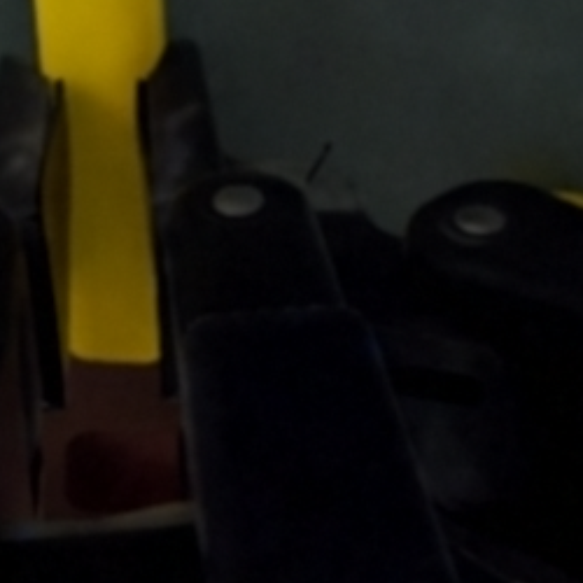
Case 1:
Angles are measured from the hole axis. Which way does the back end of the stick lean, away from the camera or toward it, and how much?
Toward the camera, 2 degrees.

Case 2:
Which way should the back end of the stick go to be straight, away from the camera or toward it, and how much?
Away from the camera, 2 degrees.

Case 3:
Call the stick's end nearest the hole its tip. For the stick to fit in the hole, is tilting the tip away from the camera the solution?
No

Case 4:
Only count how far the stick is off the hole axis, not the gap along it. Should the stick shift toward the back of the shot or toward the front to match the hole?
Toward the front

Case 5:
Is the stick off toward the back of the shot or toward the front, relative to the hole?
Toward the back

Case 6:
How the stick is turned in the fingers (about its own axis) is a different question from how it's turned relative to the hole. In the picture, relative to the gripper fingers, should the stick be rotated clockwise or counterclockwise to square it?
It should be rotated counterclockwise.

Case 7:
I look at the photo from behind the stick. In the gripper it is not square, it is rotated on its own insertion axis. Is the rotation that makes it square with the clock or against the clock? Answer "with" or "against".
against

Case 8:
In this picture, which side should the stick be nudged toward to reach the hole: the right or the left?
It should be nudged toward the right.

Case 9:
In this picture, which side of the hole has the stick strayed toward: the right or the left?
It has strayed toward the left.

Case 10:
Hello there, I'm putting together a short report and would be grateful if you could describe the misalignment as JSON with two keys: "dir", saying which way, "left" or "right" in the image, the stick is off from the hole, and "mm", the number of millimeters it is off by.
{"dir": "left", "mm": 0.9}

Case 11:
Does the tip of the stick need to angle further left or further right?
Further left

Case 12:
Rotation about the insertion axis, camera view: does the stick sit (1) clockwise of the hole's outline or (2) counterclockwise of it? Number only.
1

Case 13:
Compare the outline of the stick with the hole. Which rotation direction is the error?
Clockwise

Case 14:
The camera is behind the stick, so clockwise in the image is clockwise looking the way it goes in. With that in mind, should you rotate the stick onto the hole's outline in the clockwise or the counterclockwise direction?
Rotate it in the counterclockwise direction.
